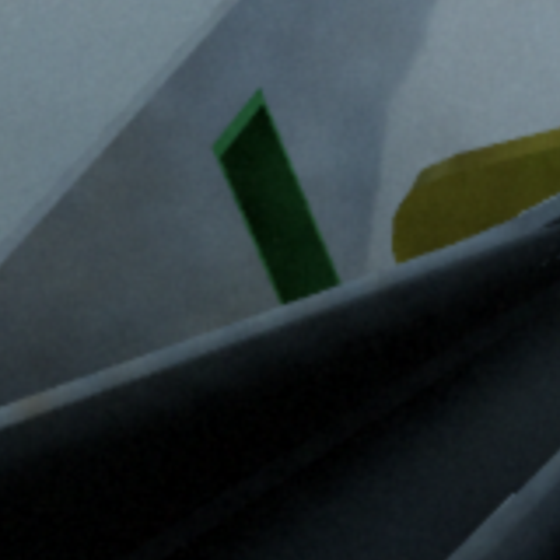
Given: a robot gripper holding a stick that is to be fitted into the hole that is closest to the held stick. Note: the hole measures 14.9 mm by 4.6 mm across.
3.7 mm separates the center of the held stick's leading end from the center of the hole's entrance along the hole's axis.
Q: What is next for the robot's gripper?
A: Tilt the stick's rear end 7 deg down in the image and 4 deg away from the camera, pivoting on its leading end. Move the stick 1.8 mm up in the image and 5.1 mm towards the camera. Then slide it straight in.
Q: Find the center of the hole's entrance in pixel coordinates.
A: [293, 250]
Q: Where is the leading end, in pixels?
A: [411, 274]
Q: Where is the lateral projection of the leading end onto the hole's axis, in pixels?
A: [360, 243]
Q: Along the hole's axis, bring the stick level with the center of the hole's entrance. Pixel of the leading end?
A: [346, 280]
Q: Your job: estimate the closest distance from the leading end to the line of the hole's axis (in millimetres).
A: 5.4 mm
